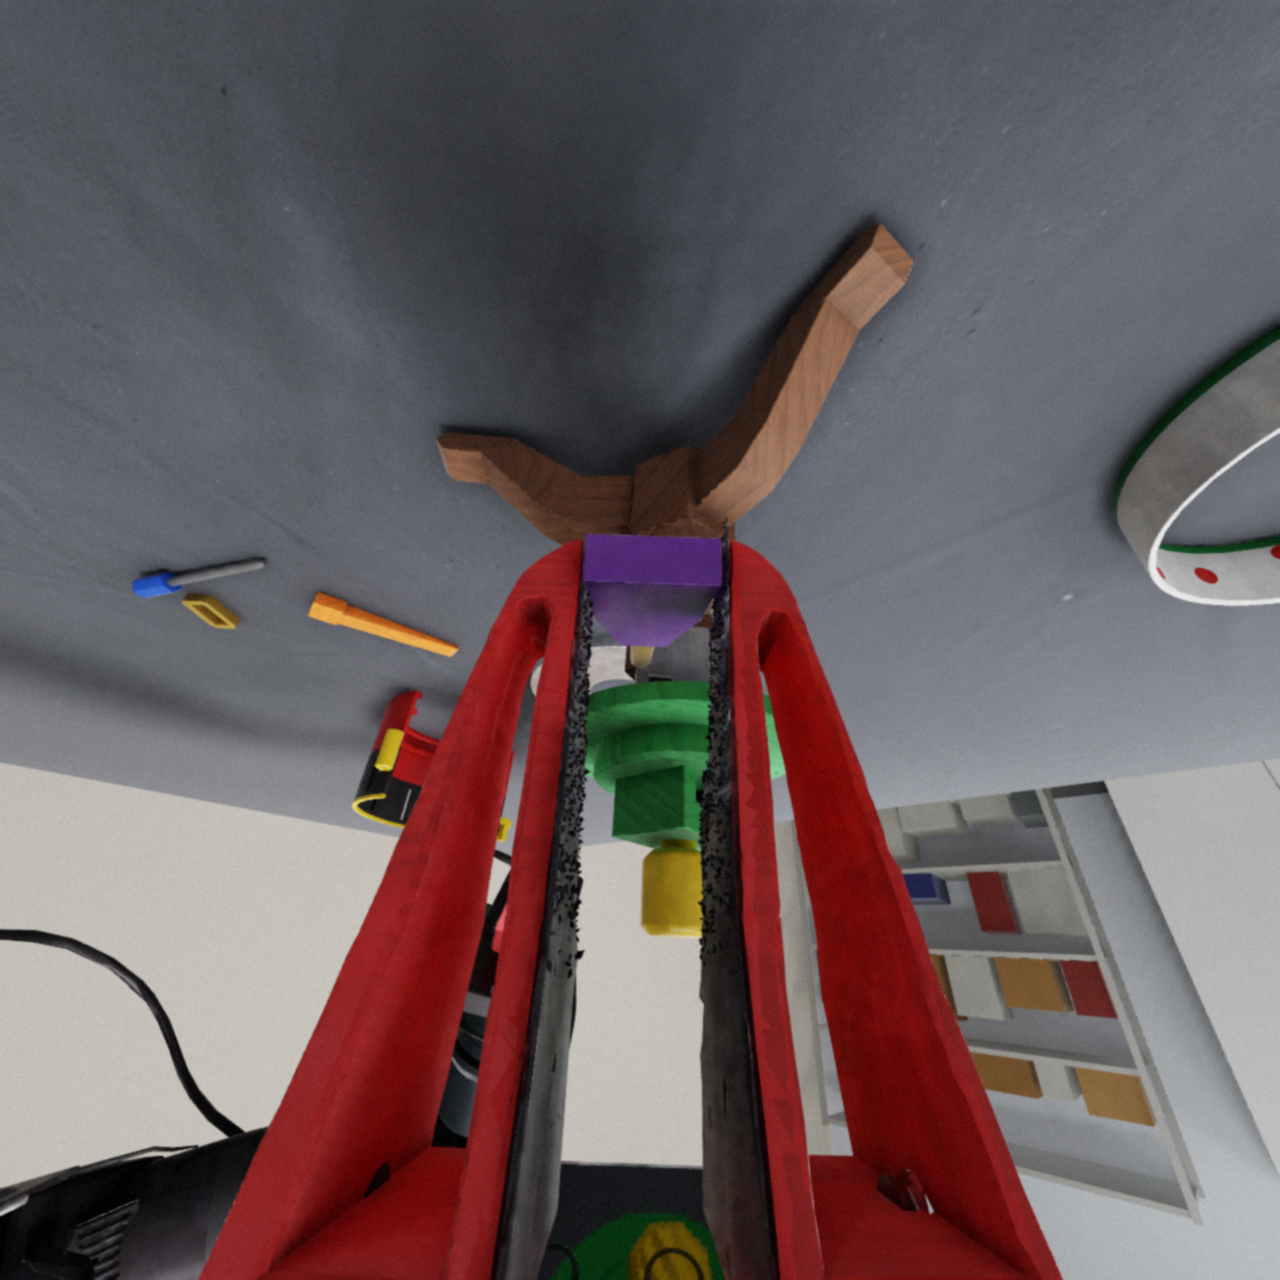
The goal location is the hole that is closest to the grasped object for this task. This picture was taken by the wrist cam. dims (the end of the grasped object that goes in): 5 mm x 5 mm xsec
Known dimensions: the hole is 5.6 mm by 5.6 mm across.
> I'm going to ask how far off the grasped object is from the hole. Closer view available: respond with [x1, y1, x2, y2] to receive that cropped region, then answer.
[550, 540, 730, 720]
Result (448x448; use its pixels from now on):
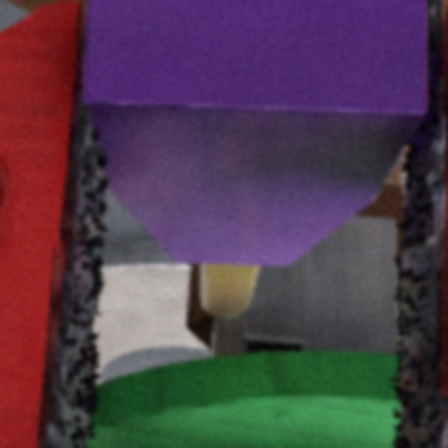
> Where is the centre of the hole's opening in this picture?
(274,364)
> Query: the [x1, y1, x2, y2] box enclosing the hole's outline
[245, 337, 302, 391]
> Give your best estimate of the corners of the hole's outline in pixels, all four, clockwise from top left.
(247,337), (302,341), (301,391), (245,387)
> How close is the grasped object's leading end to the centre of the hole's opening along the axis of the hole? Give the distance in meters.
0.0044 m
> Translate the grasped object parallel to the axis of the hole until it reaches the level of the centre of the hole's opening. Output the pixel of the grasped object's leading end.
(221,315)
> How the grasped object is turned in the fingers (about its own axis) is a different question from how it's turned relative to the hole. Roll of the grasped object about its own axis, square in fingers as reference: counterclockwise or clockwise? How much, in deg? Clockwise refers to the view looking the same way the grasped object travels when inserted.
1 degree counterclockwise
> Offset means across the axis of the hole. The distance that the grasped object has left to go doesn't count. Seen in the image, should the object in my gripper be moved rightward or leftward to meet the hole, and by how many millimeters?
Rightward, 6.5 mm
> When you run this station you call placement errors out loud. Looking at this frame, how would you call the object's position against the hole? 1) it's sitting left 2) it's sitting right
1
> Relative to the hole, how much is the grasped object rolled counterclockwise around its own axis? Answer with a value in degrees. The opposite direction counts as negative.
2
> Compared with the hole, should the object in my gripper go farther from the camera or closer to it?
It should go closer to the camera.
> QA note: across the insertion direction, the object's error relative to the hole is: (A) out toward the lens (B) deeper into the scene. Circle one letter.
B
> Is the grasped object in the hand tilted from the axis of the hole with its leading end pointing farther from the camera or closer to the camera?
Farther
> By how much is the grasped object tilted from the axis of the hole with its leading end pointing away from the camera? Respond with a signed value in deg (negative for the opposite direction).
21
